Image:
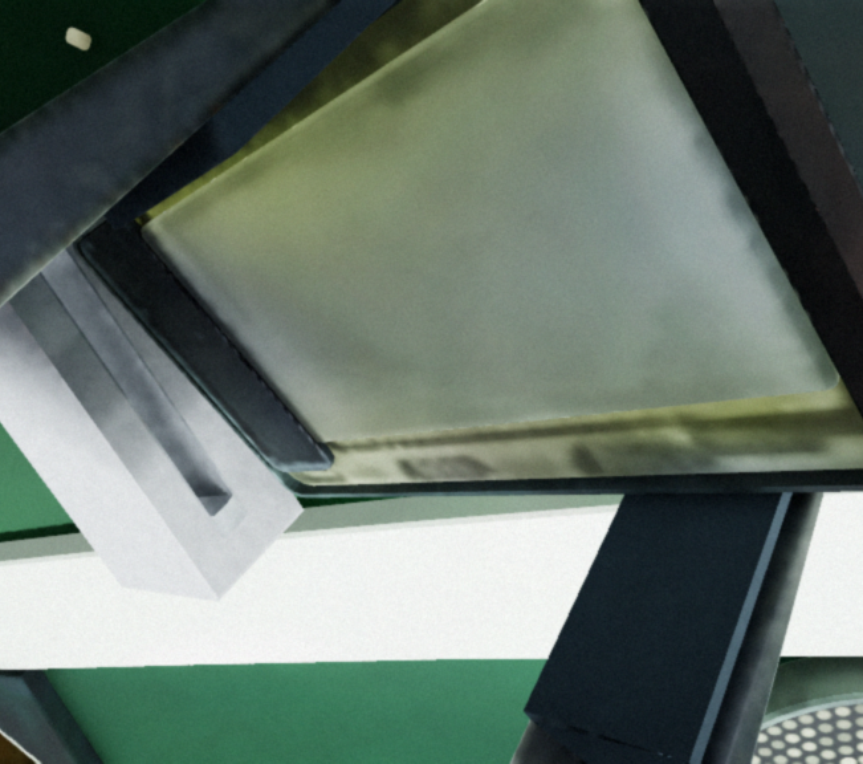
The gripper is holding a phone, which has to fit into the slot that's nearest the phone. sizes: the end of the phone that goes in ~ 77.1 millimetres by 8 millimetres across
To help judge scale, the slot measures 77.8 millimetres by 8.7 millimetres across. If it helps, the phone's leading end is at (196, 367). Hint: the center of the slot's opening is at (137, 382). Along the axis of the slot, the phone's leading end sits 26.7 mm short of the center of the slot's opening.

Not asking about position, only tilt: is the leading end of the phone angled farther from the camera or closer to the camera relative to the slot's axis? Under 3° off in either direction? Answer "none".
none
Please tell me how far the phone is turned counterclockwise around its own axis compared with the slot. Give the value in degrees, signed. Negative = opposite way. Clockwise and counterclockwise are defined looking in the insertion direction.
10
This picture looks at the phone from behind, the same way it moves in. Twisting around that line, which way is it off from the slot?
Counterclockwise.
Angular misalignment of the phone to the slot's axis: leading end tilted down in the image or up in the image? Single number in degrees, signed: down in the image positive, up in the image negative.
-2
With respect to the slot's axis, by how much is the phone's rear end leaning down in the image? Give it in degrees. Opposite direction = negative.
2
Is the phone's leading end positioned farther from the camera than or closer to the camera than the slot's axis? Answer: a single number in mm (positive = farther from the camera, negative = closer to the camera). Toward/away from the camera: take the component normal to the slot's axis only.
1
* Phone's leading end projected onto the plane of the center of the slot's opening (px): (142, 386)
